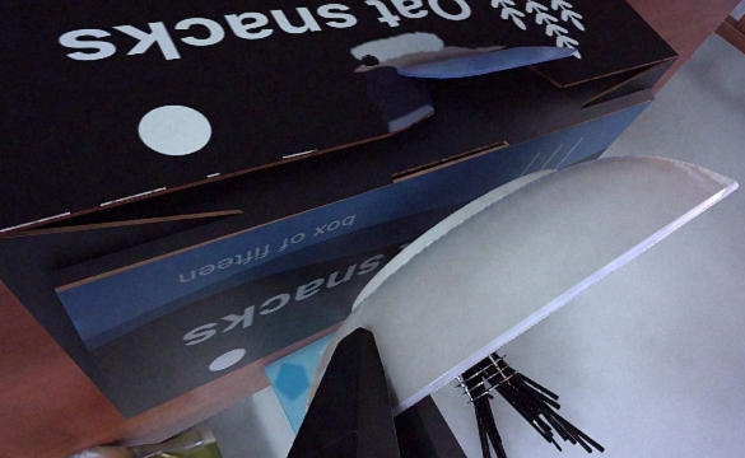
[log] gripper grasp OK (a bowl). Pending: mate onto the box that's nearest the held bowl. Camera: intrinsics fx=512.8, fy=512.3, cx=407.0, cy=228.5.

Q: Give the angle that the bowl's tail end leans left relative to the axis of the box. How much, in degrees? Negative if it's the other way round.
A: -1

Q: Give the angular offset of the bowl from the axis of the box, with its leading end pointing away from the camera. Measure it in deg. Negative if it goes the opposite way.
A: -1

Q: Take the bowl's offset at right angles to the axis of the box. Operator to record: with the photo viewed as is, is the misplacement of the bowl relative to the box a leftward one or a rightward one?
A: Rightward

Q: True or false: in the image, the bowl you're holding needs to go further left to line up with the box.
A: True

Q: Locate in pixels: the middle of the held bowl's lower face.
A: [459, 250]

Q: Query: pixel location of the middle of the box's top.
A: [403, 253]

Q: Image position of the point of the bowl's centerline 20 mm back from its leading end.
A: [488, 291]

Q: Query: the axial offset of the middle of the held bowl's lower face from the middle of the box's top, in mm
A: 11.1

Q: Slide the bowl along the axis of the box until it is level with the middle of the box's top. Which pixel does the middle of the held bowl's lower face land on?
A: [444, 228]

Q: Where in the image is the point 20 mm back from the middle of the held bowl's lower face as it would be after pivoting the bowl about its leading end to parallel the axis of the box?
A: [487, 291]

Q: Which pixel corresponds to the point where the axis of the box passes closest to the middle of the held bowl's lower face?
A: [417, 276]
